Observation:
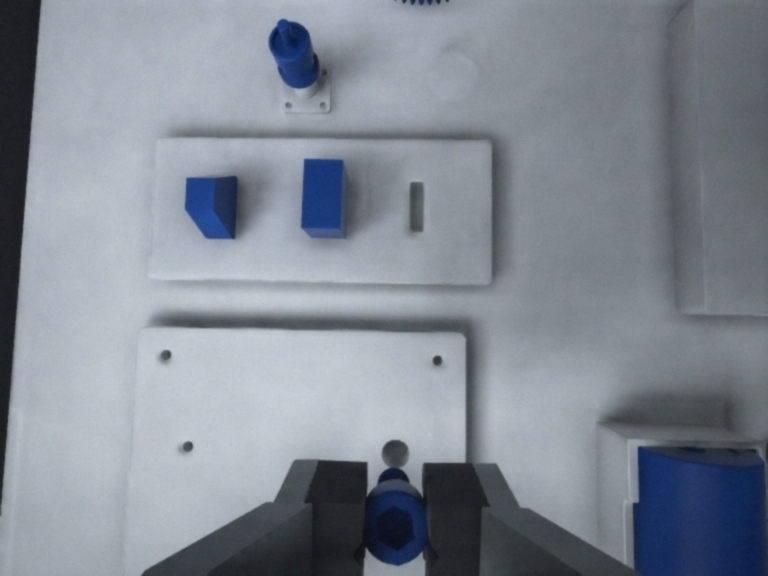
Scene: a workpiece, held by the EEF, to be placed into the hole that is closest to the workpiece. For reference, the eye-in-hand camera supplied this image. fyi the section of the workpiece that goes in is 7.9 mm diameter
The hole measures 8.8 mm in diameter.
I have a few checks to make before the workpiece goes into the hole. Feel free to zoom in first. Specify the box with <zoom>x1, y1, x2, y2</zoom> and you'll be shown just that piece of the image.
<zoom>290, 376, 490, 576</zoom>
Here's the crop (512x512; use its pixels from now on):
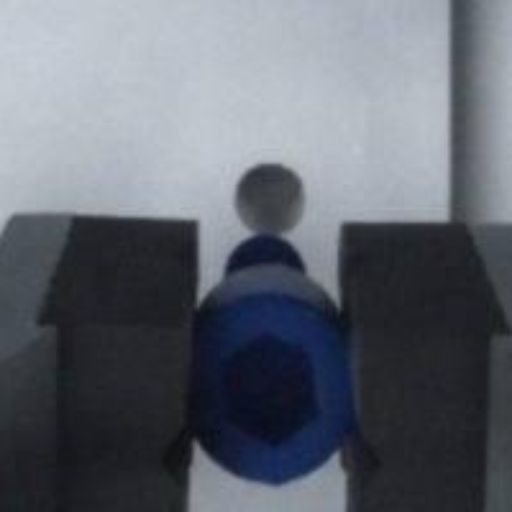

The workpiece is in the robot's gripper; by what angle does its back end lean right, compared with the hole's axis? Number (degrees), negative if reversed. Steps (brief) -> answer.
Leading end at (264, 277)
20 mm back along its center line: (268, 349)
If it were straight, that would be at (265, 384)
The difference has a component of 3.4 px right
At about 13.09 px/mm, that's 3.4 / 13.09 = 0.3 mm
Its back end leans asin(0.3 / 20) = 1° that way, so its leading end points left
=> 1

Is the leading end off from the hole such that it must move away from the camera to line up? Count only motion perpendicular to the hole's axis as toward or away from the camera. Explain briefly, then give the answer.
Leading end at (264, 277), hole at (270, 199)
Gap along the axis ≈ 32.8 mm
Pushed straight in, it lands at (264, 171)
Its miss has a component of 28.1 px towards the camera
Scale that way ≈ 8.13 px/mm
Offset = 28.1 / 8.13 = 3.5 mm
=> Yes

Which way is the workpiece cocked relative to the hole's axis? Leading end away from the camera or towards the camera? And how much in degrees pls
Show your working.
Leading end at (264, 277)
20 mm back along its center line: (268, 349)
If it were straight, that would be at (265, 384)
The difference has a component of 33.5 px towards the camera
At about 13.56 px/mm, that's 33.5 / 13.56 = 2.5 mm
Its back end leans asin(2.5 / 20) = 7° that way, so its leading end points away from the camera
=> Away, 7 degrees

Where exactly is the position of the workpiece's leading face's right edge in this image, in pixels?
(306, 277)

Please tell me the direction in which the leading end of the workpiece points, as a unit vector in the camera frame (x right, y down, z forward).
[0.01, 0.19, 0.98]

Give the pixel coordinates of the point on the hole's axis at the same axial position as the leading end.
(272, 314)
